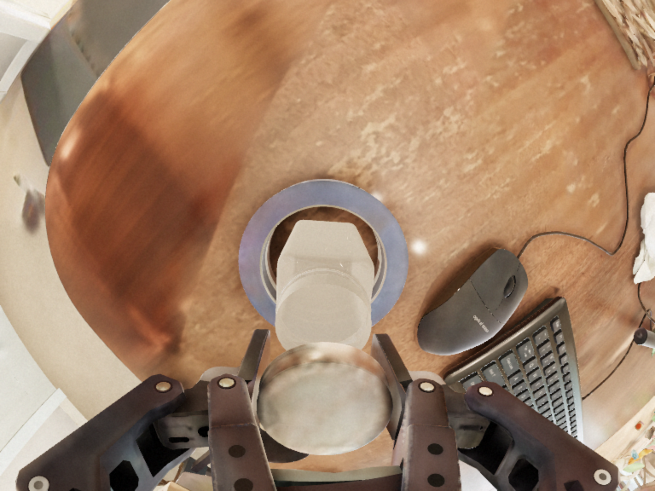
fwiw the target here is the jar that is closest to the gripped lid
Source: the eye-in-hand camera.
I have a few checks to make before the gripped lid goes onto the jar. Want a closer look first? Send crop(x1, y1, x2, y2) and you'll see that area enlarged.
crop(200, 190, 480, 470)
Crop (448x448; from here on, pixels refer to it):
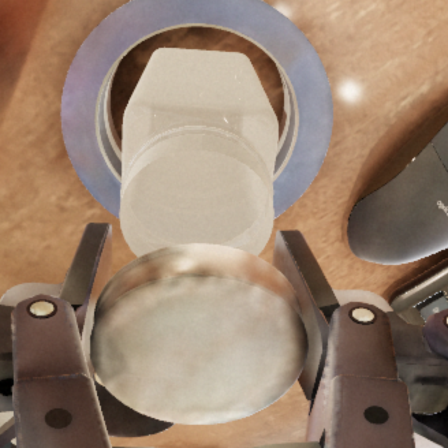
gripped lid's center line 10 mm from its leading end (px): [198, 360]
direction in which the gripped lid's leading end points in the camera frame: [-0.02, -0.20, 0.98]
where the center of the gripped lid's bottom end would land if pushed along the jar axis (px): [198, 277]
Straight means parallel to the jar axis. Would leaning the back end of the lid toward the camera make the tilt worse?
Yes
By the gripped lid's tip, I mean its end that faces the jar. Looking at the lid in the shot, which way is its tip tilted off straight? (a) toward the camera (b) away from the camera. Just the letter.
b
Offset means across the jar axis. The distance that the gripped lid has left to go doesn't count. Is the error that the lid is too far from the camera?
Yes
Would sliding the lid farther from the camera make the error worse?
Yes
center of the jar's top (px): [196, 221]
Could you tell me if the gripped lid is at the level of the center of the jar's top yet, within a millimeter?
no
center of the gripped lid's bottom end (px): [198, 329]
